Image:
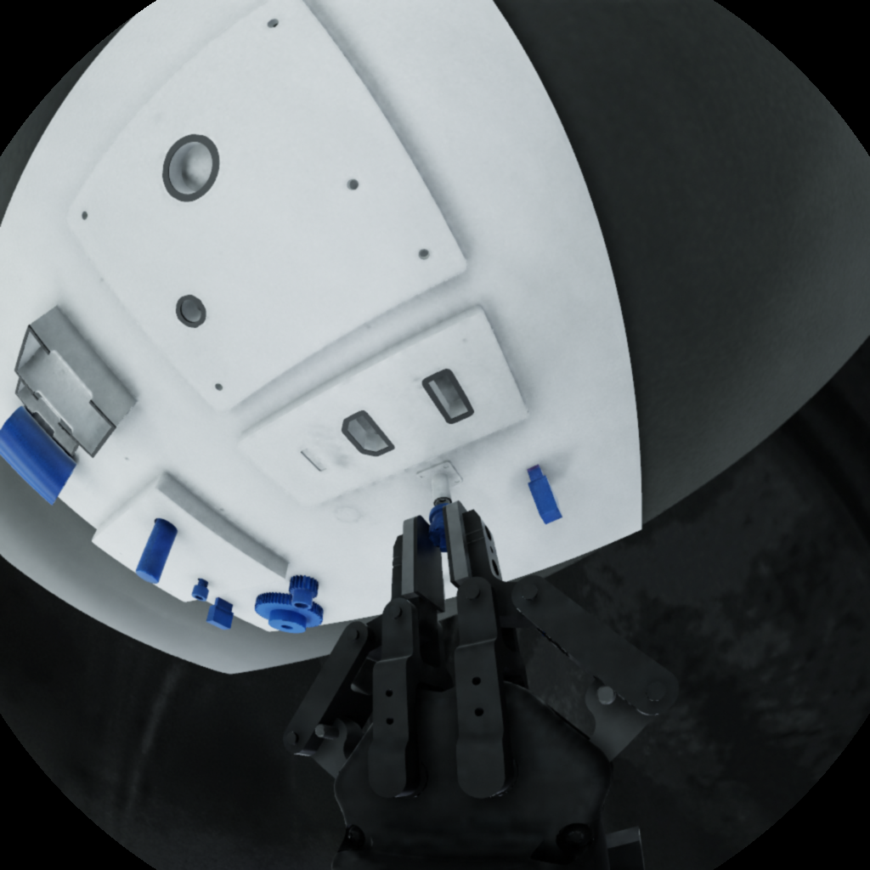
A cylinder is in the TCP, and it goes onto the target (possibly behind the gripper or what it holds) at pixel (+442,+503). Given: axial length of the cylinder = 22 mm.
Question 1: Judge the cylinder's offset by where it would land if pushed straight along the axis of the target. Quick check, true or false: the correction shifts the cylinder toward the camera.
True
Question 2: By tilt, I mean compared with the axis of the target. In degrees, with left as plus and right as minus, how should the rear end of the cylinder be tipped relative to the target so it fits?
-5°
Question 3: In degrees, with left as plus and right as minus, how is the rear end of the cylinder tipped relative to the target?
+5°
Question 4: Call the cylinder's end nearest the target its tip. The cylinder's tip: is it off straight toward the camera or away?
Away, by 13°.
